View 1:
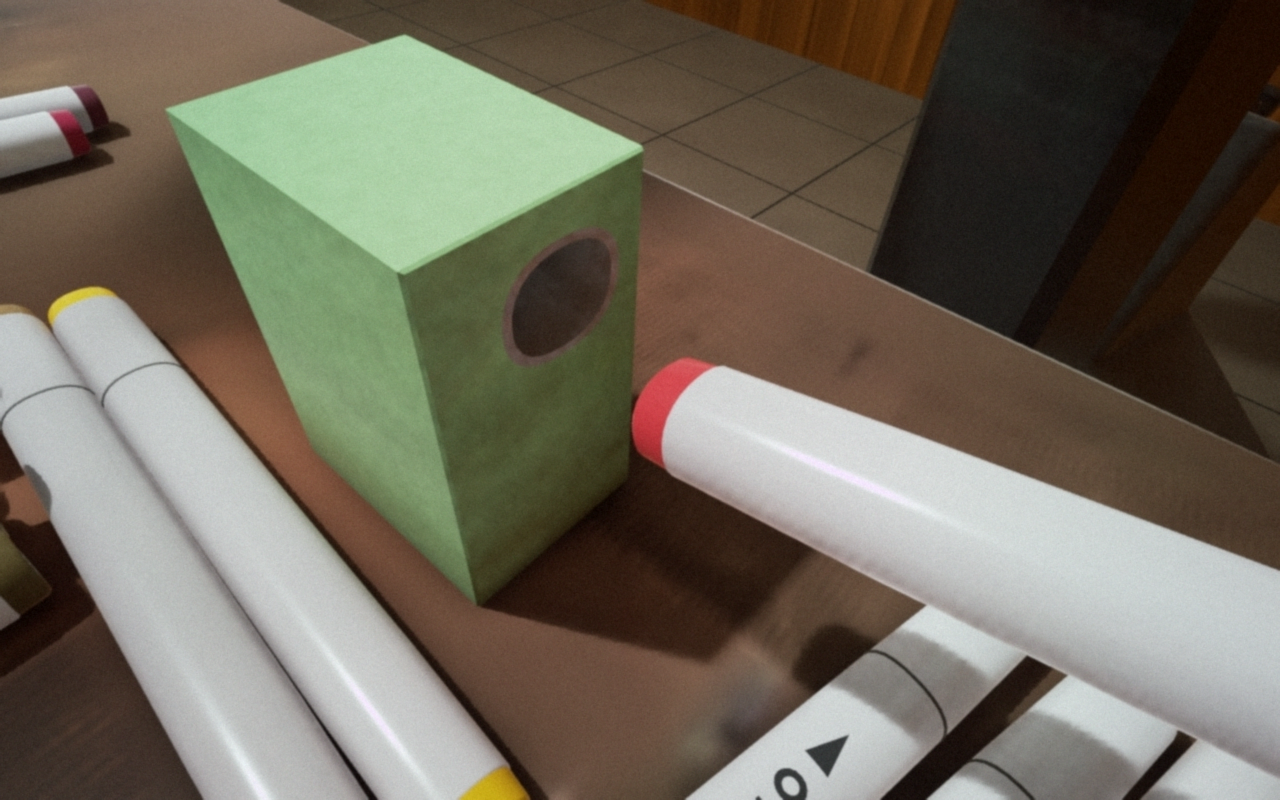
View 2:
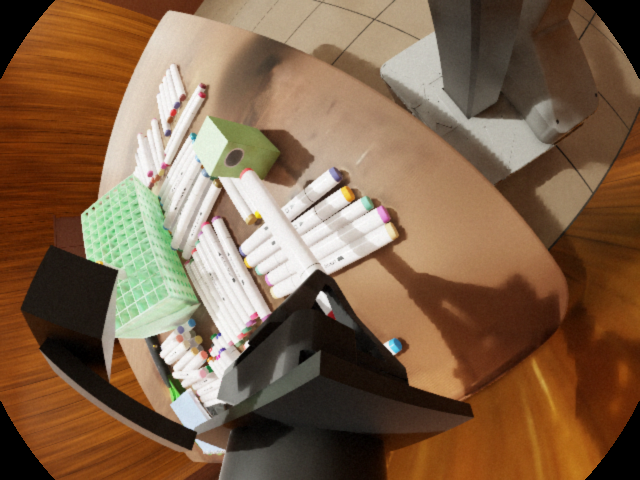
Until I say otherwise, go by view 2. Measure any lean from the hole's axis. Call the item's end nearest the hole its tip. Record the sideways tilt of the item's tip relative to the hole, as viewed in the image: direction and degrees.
Right, 3°

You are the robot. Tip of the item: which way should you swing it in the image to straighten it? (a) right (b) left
b

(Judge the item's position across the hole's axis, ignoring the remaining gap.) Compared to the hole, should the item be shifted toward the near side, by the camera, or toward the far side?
Toward the near side, 4.9 mm.

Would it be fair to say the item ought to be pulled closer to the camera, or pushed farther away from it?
pulled

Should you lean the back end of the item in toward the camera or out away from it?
away

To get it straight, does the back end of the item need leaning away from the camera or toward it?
Away from the camera

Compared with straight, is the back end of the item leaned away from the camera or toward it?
Toward the camera
